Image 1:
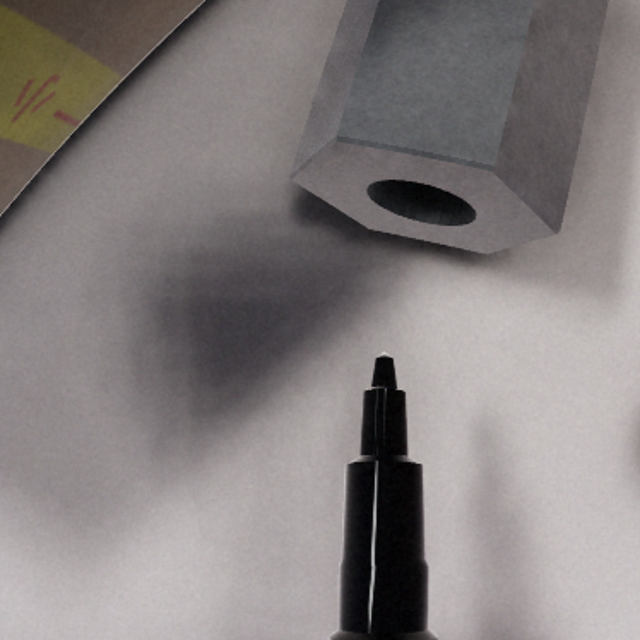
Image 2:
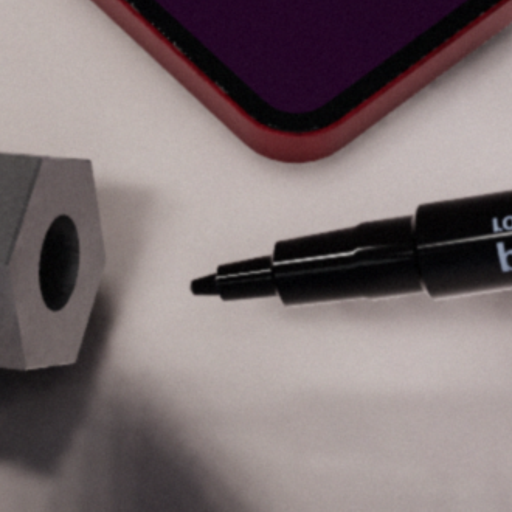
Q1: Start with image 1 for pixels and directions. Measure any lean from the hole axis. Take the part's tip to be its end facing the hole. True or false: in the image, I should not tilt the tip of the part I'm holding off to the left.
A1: True

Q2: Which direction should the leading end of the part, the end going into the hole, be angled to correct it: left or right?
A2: right

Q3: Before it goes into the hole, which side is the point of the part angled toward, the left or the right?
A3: It's angled toward the left.

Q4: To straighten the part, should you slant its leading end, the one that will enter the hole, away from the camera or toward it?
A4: toward

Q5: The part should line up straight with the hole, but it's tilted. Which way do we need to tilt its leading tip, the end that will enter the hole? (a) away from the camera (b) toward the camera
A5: b

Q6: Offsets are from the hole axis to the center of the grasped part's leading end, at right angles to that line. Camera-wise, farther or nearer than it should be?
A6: Farther
